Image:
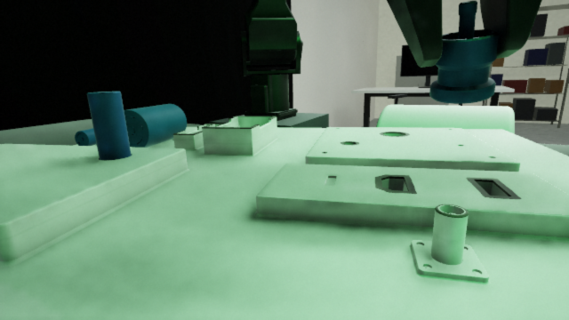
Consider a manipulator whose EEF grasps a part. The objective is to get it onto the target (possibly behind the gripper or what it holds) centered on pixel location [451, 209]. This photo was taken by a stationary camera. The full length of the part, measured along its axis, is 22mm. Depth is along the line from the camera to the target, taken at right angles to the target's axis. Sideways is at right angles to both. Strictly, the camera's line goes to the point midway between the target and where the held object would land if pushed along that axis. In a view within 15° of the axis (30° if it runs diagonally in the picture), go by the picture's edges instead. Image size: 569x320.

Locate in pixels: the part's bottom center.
[460, 95]
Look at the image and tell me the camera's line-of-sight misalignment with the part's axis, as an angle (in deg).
72
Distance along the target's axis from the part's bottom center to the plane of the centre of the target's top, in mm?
31 mm
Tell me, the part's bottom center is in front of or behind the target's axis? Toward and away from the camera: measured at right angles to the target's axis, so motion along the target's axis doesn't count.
behind
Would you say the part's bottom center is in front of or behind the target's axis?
behind
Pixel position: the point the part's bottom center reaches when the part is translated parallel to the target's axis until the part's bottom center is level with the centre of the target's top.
[448, 206]
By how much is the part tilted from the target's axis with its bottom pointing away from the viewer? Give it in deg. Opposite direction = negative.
14
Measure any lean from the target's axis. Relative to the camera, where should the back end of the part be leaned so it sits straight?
Away from the camera
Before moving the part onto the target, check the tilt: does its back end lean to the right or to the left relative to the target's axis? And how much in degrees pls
1 degree left
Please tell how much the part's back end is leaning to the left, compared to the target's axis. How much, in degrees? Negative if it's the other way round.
1
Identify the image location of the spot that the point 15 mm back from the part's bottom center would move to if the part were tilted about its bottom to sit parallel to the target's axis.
[467, 33]
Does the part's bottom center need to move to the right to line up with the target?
yes
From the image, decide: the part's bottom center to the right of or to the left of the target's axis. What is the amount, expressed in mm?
1 mm left
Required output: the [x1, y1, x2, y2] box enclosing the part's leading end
[429, 87, 494, 104]
